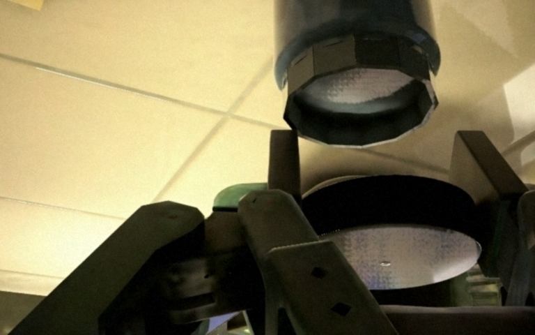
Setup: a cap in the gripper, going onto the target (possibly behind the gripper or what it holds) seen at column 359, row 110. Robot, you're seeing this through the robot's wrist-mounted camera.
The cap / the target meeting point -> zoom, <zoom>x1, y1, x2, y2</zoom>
<zoom>215, 0, 535, 320</zoom>
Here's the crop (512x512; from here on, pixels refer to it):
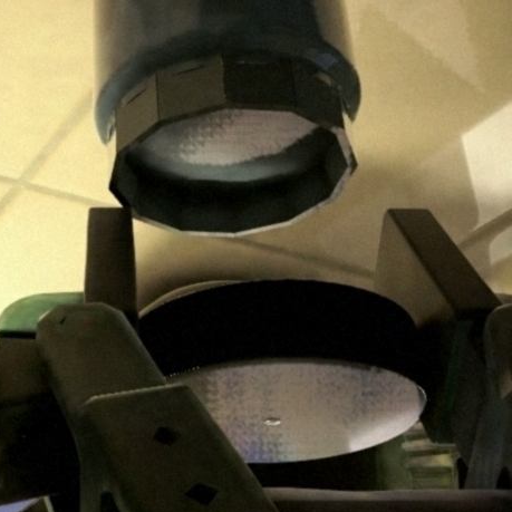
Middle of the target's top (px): (231, 177)
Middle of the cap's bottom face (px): (266, 344)
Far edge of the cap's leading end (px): (270, 395)
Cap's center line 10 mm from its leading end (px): (271, 405)
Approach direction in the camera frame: [-0.01, -0.88, 0.47]
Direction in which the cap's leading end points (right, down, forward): [0.02, -0.88, 0.47]
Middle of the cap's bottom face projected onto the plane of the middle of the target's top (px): (252, 212)
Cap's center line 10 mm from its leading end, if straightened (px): (272, 405)
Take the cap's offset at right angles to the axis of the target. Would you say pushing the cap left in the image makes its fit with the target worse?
No
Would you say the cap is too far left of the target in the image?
No
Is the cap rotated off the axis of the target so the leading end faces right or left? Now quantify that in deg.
Right, 1.3 degrees
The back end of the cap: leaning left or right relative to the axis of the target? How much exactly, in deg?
Left, 1.3 degrees
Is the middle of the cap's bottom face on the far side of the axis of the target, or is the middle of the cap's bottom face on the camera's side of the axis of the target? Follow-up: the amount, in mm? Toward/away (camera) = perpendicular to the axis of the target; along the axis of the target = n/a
Far side, 11 mm
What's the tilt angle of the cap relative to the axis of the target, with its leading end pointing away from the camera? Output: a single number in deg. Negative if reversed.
+0.9
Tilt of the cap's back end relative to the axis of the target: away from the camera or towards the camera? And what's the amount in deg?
Towards, 0.9 degrees
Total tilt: 1.6 degrees
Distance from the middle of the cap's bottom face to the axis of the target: 12 mm
